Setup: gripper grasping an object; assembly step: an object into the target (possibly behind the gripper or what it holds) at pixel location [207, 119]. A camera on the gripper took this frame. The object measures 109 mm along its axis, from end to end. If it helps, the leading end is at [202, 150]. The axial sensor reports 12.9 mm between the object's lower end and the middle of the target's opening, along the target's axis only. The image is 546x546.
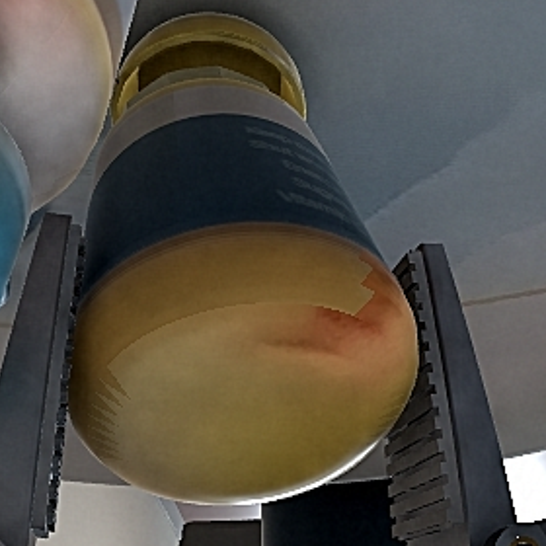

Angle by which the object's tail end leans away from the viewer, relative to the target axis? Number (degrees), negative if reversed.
-13
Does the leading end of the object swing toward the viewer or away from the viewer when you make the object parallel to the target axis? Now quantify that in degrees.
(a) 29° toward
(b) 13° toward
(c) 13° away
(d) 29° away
b
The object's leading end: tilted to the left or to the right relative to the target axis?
left
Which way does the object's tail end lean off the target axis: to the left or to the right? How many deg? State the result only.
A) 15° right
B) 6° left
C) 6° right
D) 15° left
C
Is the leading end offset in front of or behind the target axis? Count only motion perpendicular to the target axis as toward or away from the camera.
behind
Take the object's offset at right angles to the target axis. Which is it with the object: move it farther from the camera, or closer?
Move it closer to the camera, 2 mm.
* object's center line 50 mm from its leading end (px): [218, 242]
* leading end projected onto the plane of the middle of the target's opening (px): [204, 125]
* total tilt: 14°
